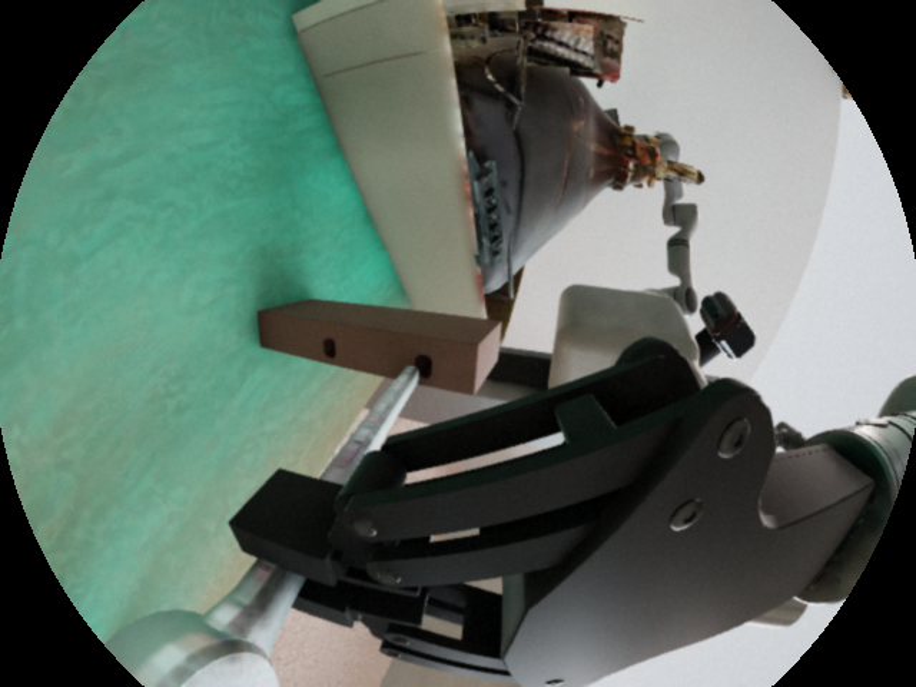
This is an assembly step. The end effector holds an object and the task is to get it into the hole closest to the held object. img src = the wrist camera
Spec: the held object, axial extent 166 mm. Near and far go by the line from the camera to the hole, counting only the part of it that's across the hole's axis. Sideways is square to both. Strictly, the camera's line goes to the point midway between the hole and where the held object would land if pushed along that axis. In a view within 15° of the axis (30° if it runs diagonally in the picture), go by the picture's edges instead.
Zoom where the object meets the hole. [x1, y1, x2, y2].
[330, 300, 480, 450]
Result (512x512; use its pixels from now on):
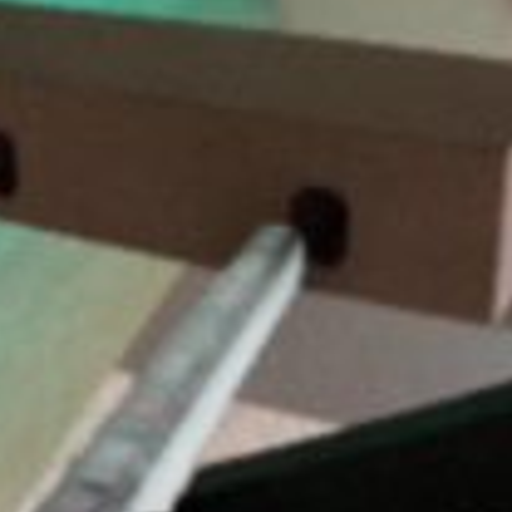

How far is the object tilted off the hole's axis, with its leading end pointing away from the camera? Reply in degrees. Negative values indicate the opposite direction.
11

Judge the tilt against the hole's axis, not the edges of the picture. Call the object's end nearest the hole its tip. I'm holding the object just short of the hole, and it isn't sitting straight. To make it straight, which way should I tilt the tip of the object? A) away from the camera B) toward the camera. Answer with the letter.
B

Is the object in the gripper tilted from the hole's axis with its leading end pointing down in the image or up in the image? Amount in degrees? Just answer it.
Up, 7°

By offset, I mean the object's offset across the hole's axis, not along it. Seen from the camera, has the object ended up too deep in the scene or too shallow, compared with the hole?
Too deep

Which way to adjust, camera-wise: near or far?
Near.
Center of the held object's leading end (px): [279, 254]
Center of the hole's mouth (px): [318, 226]
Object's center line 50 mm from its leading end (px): [167, 420]
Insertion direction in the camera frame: [0.31, -0.25, 0.92]
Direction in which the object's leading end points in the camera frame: [0.09, -0.24, 0.97]
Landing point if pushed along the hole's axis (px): [291, 245]
